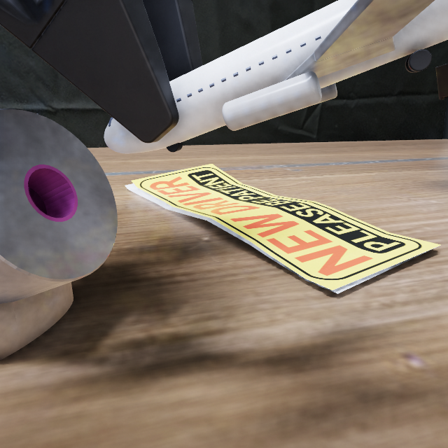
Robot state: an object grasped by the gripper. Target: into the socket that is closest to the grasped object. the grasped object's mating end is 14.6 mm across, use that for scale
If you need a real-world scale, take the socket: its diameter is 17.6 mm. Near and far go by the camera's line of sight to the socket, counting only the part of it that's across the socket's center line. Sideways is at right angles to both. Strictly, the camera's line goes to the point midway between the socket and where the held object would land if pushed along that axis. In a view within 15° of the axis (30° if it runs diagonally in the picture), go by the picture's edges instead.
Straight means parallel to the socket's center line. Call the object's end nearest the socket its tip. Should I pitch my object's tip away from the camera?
No.

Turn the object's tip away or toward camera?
toward

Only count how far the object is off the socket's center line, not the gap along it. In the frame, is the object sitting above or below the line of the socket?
Above

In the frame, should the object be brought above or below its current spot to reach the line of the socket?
Below

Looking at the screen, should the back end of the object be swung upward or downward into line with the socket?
upward

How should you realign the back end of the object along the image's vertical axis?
Tilt it up

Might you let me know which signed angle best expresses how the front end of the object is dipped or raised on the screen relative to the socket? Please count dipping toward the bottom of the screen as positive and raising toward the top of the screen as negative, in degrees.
-5.0°
